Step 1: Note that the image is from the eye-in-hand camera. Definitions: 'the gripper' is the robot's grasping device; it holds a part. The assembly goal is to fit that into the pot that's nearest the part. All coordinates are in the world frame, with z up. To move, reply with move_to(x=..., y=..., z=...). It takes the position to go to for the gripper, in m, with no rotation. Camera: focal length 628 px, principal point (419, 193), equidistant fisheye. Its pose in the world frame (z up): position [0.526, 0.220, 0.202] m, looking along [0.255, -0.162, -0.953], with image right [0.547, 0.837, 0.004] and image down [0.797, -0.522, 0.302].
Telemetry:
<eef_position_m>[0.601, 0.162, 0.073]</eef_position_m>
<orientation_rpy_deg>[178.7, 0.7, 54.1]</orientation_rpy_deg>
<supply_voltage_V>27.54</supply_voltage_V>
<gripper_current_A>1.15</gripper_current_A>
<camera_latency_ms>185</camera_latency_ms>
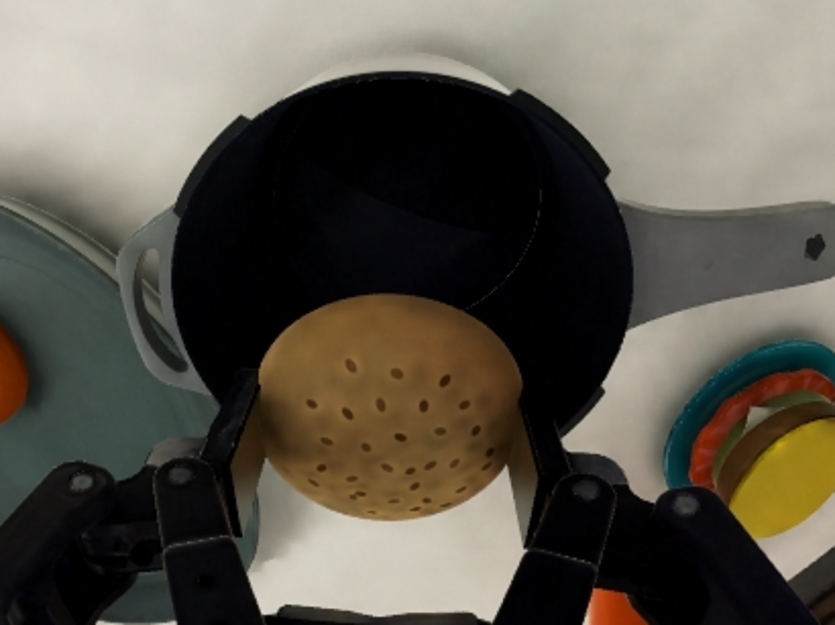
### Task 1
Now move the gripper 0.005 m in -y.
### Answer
move_to(x=0.601, y=0.157, z=0.073)
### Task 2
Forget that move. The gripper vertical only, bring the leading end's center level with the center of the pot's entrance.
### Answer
move_to(x=0.601, y=0.162, z=0.069)
